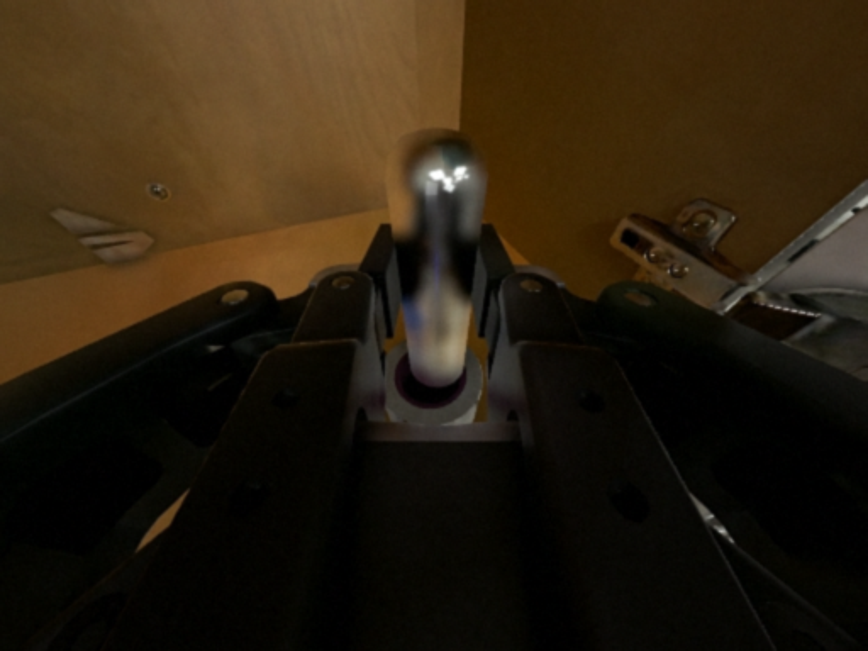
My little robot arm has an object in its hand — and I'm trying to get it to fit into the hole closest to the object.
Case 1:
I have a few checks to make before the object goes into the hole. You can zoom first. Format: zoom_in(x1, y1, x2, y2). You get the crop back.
zoom_in(340, 160, 600, 420)
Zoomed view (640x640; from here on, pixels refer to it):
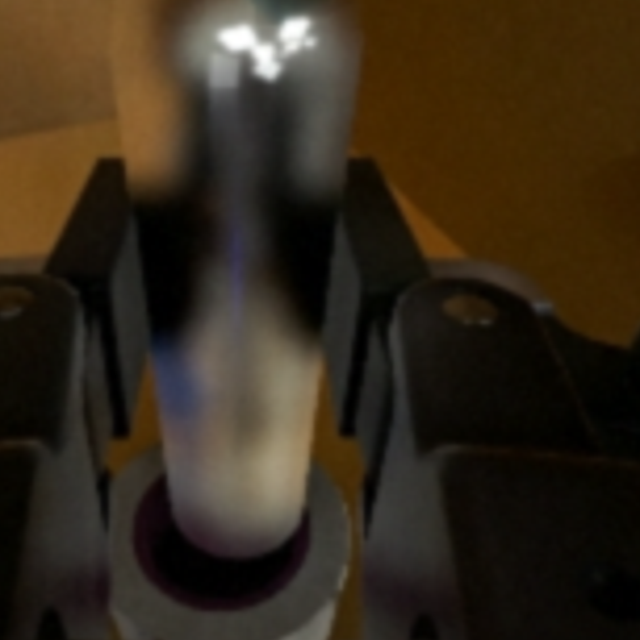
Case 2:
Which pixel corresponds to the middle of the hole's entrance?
(221, 525)
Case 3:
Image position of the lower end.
(237, 504)
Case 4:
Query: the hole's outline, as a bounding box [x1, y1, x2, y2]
[144, 462, 298, 599]
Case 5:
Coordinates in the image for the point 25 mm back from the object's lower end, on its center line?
(236, 421)
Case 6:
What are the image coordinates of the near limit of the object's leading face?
(239, 562)
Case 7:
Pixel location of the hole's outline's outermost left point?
(144, 528)
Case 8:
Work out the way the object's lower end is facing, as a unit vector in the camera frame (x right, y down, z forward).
[0.01, 0.69, 0.73]
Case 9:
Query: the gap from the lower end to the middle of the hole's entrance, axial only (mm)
1.1
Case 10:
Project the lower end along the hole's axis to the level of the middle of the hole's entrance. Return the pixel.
(237, 507)
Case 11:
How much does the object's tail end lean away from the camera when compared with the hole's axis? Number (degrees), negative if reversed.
4
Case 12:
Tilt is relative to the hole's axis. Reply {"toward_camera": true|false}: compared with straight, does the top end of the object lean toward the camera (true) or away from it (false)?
{"toward_camera": false}
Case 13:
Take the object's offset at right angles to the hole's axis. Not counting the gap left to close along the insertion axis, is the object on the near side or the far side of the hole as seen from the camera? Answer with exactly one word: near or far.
far
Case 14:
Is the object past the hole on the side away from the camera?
Yes
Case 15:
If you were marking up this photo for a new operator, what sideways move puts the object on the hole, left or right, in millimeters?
Left, 3.3 mm
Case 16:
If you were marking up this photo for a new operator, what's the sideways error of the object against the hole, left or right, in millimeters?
Right, 3.3 mm
